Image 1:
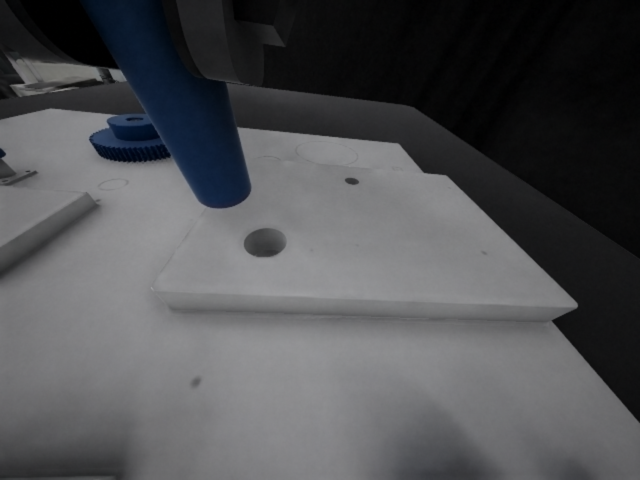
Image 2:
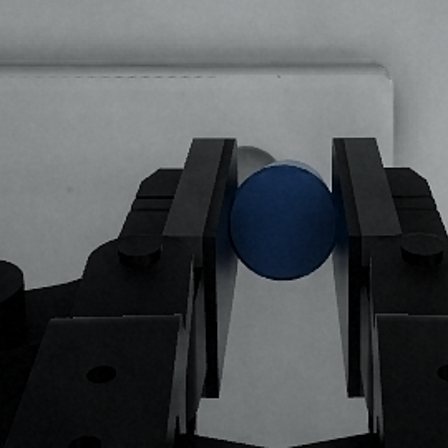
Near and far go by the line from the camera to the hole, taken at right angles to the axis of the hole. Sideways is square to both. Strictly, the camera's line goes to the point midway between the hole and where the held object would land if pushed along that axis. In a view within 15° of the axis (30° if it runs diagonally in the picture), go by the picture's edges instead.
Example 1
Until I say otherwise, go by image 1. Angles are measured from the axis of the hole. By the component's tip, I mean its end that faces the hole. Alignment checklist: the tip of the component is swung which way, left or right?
right

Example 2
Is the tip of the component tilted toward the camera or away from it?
away

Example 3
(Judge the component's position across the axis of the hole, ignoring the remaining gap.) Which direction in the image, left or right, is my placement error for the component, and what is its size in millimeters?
Left, 10.0 mm

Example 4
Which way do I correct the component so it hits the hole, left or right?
right

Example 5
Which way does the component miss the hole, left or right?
left
